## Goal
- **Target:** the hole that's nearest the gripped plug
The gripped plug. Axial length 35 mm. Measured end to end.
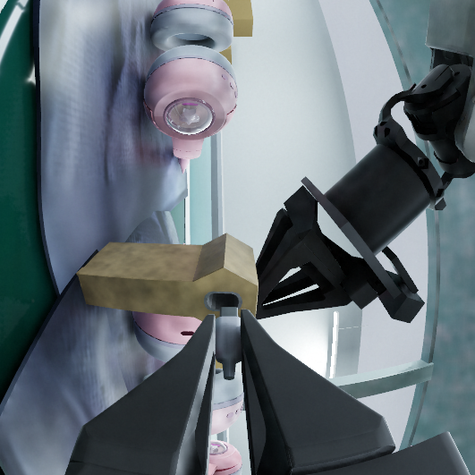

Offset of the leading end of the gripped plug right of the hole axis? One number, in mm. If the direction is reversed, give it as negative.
3
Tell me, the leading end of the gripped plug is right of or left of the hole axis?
Right
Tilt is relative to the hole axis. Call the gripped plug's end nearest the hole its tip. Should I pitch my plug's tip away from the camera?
Yes.
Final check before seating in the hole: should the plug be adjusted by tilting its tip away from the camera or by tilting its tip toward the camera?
It should be adjusted by tilting its tip 17° away from the camera.
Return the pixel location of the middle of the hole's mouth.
[223, 301]
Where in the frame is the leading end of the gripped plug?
[228, 308]
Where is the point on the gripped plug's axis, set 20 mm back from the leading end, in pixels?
[229, 346]
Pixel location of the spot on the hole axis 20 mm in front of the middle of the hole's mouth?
[221, 328]
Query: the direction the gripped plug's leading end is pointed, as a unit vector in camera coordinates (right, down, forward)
[0.01, -0.57, 0.82]
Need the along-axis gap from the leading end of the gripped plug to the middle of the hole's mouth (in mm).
6
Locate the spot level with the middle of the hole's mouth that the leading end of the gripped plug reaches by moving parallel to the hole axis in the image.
[229, 301]
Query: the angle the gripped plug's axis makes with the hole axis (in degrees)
18
